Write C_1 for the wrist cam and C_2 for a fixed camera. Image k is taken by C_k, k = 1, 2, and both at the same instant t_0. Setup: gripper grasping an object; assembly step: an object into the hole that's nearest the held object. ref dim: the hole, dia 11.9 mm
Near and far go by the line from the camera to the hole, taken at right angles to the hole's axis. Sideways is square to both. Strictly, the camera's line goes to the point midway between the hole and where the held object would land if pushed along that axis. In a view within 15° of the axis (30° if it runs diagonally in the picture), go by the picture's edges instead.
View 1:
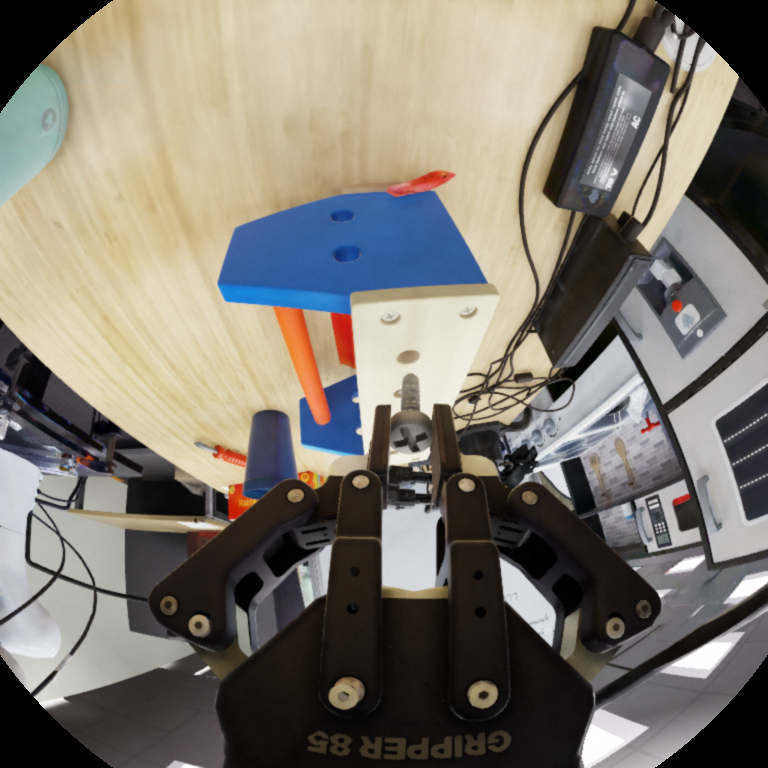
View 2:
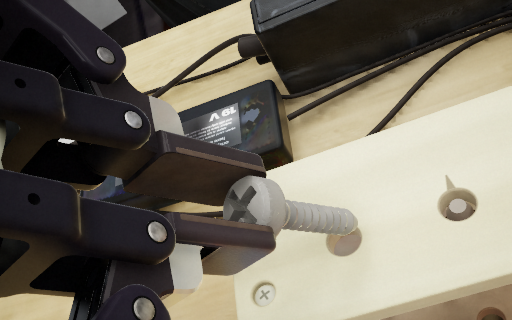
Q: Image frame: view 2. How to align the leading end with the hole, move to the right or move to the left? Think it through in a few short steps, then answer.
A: Leading end at (351, 223), hole at (343, 239)
Gap along the axis ≈ 9.0 mm
Pushed straight in, it lands at (358, 235)
Its miss has a component of 14.9 px to the right
Scale that way ≈ 2.86 px/mm
Offset = 14.9 / 2.86 = 5.2 mm
=> left

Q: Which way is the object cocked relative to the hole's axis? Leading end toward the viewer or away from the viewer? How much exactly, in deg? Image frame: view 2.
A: away, 6 deg

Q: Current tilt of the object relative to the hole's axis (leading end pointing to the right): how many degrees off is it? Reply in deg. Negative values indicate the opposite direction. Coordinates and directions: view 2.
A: 30
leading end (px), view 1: (410, 377)
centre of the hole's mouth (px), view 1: (408, 357)
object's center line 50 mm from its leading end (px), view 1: (410, 440)
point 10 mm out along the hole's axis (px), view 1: (412, 373)
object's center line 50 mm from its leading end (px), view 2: (241, 208)
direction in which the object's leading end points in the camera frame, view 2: [0.73, 0.15, 0.67]
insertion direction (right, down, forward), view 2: [0.39, 0.54, 0.75]
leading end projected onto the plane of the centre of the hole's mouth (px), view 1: (407, 363)
